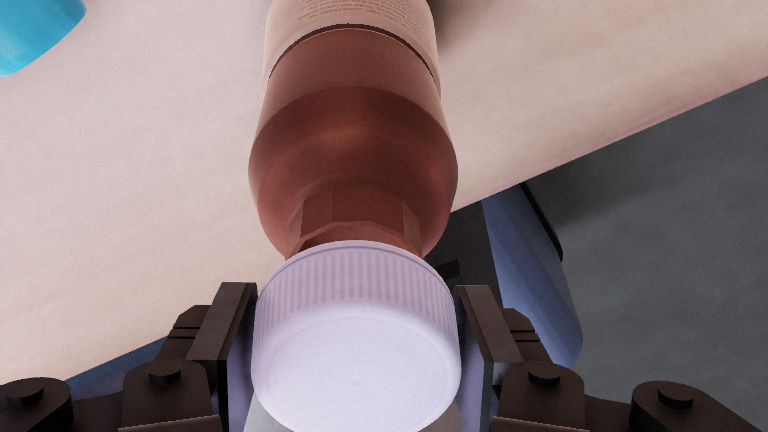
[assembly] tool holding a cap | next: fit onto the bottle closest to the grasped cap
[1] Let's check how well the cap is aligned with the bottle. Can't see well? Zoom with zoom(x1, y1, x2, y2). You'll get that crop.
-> zoom(150, 32, 550, 432)
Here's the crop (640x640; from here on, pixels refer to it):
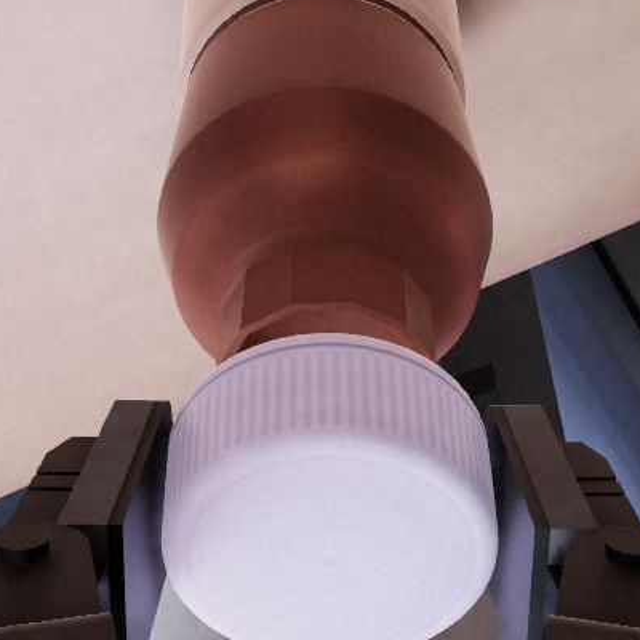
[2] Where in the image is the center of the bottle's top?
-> x=326, y=388
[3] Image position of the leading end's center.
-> x=328, y=451
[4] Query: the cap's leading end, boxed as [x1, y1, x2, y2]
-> [170, 327, 485, 558]
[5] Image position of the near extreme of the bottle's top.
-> x=327, y=300
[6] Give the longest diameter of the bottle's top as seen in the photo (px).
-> 221 px
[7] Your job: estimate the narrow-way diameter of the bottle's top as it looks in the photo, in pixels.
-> 164 px
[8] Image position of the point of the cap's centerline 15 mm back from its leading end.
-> x=328, y=536
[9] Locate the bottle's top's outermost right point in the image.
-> x=438, y=389
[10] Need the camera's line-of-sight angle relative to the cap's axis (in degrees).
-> 43°
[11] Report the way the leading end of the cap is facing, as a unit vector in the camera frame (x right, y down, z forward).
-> [-0.02, -0.59, 0.81]
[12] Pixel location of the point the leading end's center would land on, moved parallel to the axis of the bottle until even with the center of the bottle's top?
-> x=329, y=307
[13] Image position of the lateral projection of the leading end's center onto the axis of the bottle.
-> x=325, y=535
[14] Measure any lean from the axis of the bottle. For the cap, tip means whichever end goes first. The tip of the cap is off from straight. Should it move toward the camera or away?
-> toward
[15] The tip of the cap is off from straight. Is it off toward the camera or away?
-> away
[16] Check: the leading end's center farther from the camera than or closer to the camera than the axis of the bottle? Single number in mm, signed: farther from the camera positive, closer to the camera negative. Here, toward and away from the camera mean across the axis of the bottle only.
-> -16.7
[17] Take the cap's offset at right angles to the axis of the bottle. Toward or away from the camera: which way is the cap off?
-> Toward the camera
